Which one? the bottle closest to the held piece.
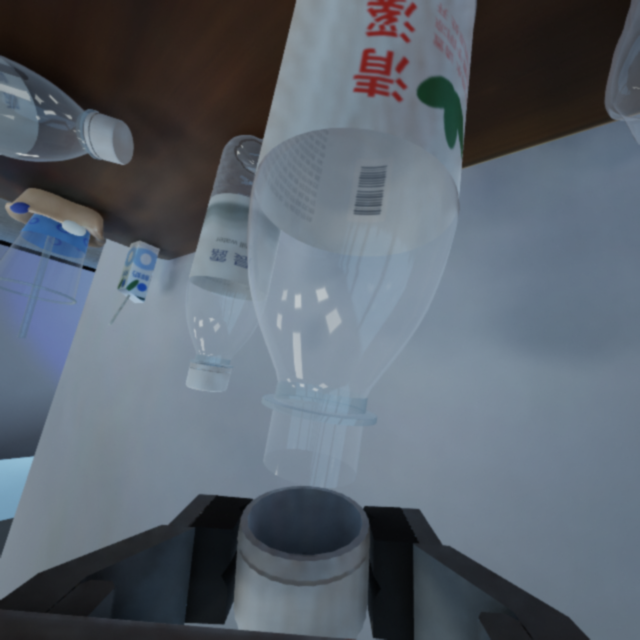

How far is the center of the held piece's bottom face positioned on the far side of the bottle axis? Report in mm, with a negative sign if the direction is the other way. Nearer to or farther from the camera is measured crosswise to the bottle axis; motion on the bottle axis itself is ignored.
-8
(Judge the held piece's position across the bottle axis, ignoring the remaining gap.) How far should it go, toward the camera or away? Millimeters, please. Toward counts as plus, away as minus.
-8 mm
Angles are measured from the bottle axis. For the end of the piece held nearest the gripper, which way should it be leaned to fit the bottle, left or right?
left
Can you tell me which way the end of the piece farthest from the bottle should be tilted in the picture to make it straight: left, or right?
Left
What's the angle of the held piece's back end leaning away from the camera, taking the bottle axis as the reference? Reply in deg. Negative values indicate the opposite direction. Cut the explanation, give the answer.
1
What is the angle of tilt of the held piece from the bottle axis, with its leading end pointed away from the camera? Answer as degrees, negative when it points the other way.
-1
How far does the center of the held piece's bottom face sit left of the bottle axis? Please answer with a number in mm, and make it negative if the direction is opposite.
-1
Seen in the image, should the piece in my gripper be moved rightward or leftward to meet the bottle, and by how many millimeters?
Leftward, 1 mm
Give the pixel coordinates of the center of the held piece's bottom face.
[305, 514]
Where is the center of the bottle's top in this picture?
[318, 412]
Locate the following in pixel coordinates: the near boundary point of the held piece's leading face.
[298, 561]
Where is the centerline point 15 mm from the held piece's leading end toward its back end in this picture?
[301, 584]
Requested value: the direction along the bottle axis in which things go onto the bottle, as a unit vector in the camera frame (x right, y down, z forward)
[0.17, -0.97, 0.17]
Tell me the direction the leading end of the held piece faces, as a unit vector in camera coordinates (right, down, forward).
[0.05, -0.99, 0.16]
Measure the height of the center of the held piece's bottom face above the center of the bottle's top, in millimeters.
23 mm
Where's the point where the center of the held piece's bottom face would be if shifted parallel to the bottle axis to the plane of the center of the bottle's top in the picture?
[321, 417]
